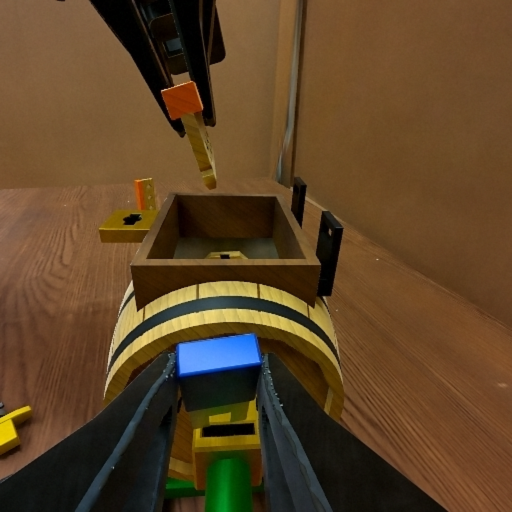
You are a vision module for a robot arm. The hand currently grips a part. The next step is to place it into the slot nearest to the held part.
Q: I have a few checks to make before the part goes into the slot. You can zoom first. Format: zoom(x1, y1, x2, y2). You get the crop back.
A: zoom(120, 240, 350, 470)
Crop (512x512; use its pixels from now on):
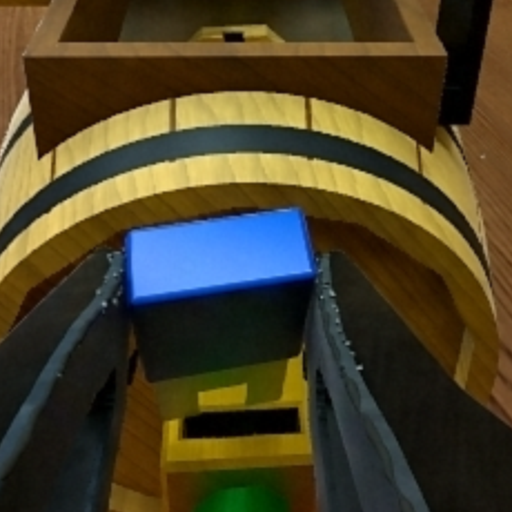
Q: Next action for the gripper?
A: Tilt the part's rear end 17° away from the camera, pivoting on its leading end. Twist it 7° clockwise, as seen from its rear end. Shift the part 4 mm right and 4 mm away from the camera. Then slide it straight in.
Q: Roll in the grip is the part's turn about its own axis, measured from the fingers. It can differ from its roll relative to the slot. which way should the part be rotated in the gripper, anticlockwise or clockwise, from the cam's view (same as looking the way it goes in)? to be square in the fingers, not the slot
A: clockwise
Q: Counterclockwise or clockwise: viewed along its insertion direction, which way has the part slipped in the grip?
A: It has slipped counterclockwise in the grip.
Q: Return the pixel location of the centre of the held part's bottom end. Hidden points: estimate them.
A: [221, 404]
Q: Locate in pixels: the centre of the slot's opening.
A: [241, 420]
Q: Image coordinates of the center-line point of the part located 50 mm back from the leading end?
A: [220, 254]
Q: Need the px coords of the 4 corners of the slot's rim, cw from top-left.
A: [182, 409], [299, 403], [302, 431], [180, 438]
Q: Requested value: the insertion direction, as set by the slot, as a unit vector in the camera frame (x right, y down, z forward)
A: [-0.05, 0.89, 0.46]
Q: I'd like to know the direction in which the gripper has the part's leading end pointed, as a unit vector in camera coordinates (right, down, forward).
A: [-0.08, 0.72, 0.69]
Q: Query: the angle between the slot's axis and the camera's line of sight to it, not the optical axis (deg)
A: 34°
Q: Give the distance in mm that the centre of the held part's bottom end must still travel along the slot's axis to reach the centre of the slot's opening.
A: 10 mm
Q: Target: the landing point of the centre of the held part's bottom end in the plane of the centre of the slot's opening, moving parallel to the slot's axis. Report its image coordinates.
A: [221, 442]
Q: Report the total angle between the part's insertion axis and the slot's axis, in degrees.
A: 17°
